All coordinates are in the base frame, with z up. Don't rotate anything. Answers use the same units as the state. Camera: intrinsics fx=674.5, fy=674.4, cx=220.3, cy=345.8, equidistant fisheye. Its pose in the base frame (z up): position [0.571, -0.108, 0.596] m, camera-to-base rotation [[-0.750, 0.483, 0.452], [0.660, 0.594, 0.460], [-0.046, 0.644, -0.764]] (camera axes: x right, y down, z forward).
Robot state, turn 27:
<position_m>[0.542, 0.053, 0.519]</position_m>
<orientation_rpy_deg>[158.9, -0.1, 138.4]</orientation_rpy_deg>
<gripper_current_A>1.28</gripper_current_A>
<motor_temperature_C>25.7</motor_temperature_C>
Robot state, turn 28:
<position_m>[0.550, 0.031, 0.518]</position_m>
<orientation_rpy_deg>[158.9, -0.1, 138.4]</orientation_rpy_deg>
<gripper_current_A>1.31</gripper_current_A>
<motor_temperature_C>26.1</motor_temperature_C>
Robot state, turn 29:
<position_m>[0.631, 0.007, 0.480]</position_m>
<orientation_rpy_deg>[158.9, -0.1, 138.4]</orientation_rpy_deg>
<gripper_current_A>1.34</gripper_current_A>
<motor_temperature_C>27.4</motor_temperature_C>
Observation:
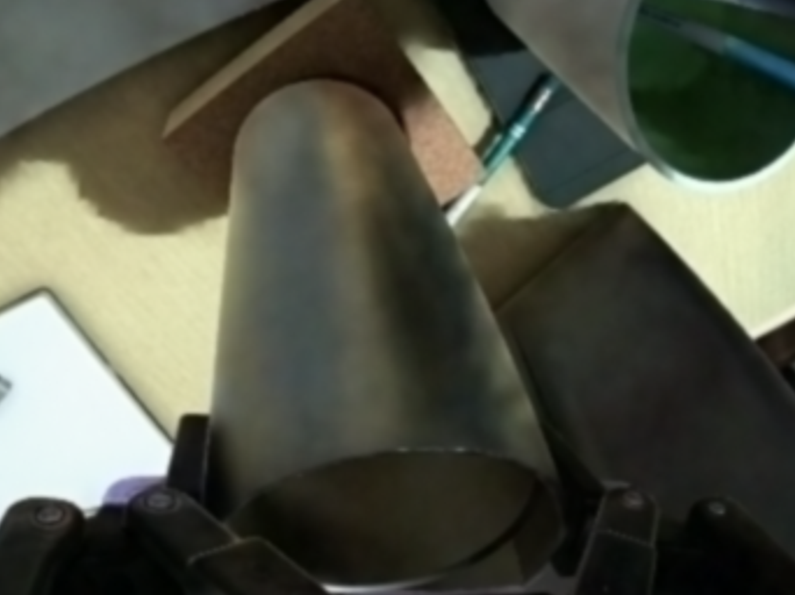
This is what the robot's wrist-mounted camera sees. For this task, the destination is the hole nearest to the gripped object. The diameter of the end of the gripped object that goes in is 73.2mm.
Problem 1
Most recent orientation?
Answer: [158.9, -0.1, 138.4]
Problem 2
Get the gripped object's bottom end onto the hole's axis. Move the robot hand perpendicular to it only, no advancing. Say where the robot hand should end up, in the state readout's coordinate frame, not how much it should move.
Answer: [0.630, 0.016, 0.480]
